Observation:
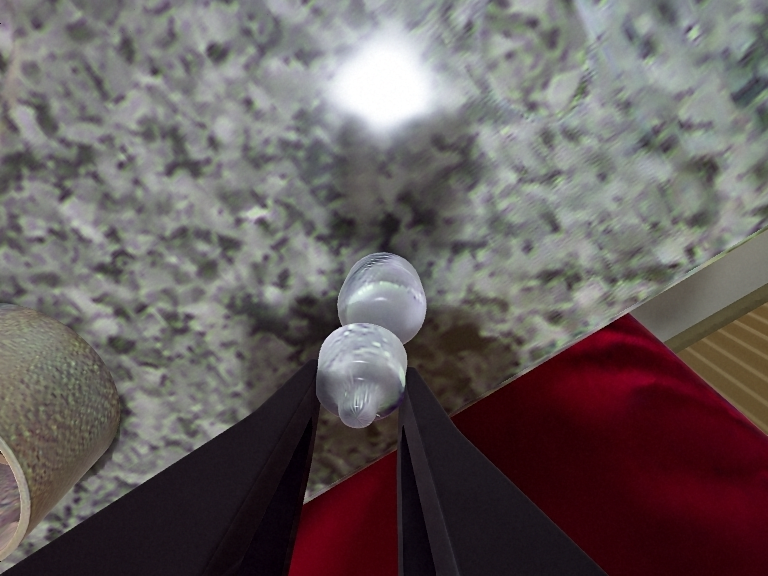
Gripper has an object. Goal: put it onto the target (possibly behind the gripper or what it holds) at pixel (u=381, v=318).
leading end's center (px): [363, 356]
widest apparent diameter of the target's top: 54 px
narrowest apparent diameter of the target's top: 50 px
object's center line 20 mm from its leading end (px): [357, 414]
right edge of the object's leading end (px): [406, 360]
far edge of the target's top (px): [378, 343]
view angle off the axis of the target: 23 degrees
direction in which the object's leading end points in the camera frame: [0.04, -0.53, 0.85]
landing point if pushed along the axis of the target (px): [368, 321]
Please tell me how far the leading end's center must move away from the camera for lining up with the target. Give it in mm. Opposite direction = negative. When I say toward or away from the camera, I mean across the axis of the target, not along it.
-1.6
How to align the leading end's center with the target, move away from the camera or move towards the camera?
towards
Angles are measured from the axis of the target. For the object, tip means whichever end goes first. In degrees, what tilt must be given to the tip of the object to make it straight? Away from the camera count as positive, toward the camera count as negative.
+13°
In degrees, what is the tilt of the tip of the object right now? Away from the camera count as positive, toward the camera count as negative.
-13°
